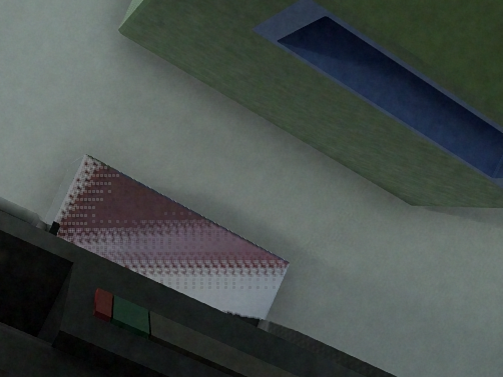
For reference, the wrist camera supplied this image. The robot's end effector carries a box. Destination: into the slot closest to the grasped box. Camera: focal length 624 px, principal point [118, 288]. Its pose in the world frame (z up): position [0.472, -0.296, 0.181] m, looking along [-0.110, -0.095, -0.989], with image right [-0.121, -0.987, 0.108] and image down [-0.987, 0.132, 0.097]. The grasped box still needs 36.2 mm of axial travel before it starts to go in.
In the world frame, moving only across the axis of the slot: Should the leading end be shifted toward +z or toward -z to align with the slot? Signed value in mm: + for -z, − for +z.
-35
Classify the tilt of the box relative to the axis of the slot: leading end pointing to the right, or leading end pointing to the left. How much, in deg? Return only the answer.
left, 2 degrees
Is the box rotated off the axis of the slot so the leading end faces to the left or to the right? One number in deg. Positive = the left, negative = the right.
+2
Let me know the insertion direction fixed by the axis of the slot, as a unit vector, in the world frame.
[0.84, -0.54, 0.00]
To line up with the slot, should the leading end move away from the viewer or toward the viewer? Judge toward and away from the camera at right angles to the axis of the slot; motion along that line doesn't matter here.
toward
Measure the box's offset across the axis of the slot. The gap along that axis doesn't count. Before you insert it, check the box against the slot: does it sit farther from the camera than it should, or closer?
Farther
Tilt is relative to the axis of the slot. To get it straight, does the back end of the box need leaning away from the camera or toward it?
Away from the camera
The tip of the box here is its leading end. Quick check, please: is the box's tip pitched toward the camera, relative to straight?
No
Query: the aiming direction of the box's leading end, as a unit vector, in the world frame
[0.84, -0.53, -0.10]
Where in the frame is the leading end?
[181, 212]
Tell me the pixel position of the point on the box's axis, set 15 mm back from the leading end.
[156, 266]
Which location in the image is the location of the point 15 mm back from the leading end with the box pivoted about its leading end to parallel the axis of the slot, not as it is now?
[155, 265]
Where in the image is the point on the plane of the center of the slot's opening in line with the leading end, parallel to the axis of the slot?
[244, 81]
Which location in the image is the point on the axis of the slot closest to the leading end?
[339, 270]
